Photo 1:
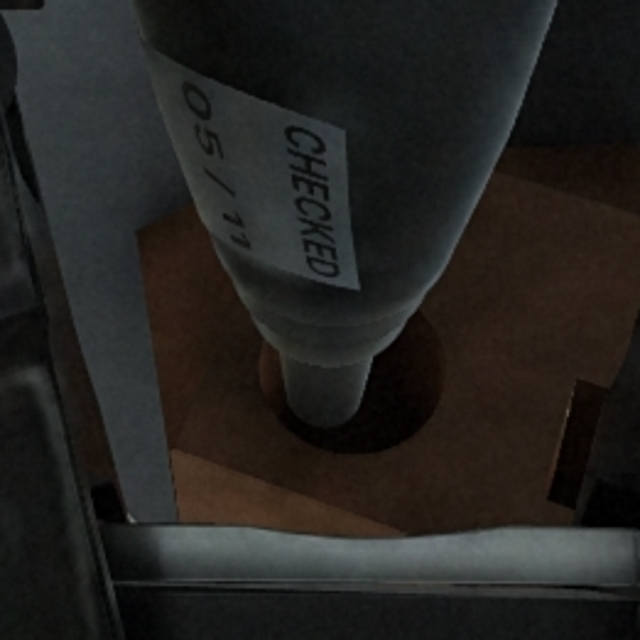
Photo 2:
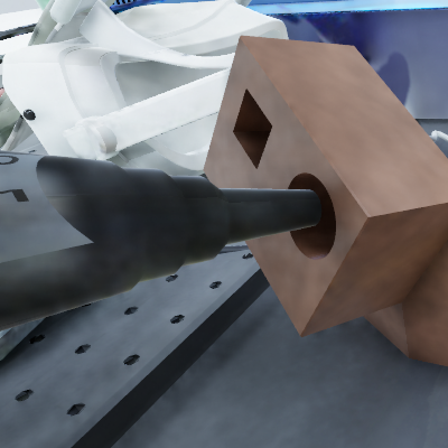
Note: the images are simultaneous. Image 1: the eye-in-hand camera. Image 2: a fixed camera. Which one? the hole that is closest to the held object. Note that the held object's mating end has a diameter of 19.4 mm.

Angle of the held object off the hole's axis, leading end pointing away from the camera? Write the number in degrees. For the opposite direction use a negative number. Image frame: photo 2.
1
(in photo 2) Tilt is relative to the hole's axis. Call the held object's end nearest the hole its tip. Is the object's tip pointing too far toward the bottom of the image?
Yes
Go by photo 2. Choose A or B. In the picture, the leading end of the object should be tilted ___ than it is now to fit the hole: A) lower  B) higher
B
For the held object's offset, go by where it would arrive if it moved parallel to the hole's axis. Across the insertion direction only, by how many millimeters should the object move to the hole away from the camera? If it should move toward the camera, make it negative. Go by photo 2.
+6 mm
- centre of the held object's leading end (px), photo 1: x=324, y=391
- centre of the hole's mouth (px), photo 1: x=352, y=365
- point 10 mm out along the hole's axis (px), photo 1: x=353, y=330
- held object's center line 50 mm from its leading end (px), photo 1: x=329, y=208
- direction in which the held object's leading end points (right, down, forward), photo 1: [0.01, 0.62, 0.79]
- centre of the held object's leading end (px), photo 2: x=310, y=208
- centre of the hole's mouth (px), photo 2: x=309, y=216
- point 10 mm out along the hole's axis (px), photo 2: x=278, y=222
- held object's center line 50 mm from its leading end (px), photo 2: x=110, y=228
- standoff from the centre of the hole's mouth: 3 mm
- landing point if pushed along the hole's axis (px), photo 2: x=319, y=206
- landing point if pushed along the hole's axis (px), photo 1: x=324, y=401
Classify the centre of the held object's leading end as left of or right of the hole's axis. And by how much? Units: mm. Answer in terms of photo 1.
left, 4 mm
